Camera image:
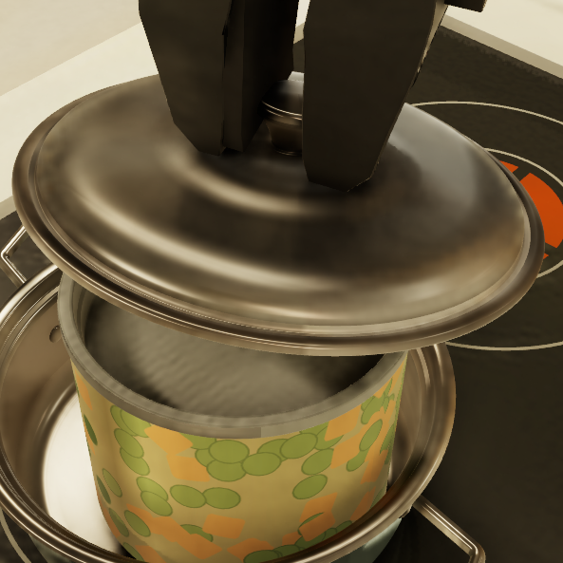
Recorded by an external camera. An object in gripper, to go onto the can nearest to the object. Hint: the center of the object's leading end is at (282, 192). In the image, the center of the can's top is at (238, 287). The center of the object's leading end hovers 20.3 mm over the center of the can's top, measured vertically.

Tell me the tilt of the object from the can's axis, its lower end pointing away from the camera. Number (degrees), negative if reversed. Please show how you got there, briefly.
Lower end at (282, 192)
10 mm back along its center line: (290, 140)
If it were straight, that would be at (284, 144)
The difference has a component of 5.7 px away from the camera
At about 3.63 px/mm, that's 5.7 / 3.63 = 1.6 mm
Its top leans asin(1.6 / 10) = 9° that way, so its lower end points toward the camera
=> -9
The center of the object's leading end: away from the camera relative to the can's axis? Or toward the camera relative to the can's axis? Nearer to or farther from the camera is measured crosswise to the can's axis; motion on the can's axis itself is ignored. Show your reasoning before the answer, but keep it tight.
Lower end at (282, 192), can at (238, 287)
Gap along the axis ≈ 20.3 mm
Pushed straight on, it lands at (280, 278)
Its miss has a component of 9.3 px away from the camera
Scale that way ≈ 3.72 px/mm
Offset = 9.3 / 3.72 = 2.5 mm
=> away
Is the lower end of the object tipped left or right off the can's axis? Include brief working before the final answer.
Lower end at (282, 192)
10 mm back along its center line: (290, 140)
If it were straight, that would be at (284, 144)
The difference has a component of 6.9 px right
At about 6.02 px/mm, that's 6.9 / 6.02 = 1.1 mm
Its top leans asin(1.1 / 10) = 6° that way, so its lower end points left
=> left
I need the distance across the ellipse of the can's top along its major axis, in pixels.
362 px
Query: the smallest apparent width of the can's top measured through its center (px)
251 px
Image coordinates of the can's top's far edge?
(241, 174)
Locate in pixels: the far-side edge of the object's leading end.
(275, 82)
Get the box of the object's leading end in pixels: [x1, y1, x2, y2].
[11, 79, 541, 357]
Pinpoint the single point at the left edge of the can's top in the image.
(56, 286)
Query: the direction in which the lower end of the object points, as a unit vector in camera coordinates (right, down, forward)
[-0.13, 0.77, 0.62]
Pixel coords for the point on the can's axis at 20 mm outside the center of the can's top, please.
(237, 202)
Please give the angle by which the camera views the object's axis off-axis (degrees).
61°
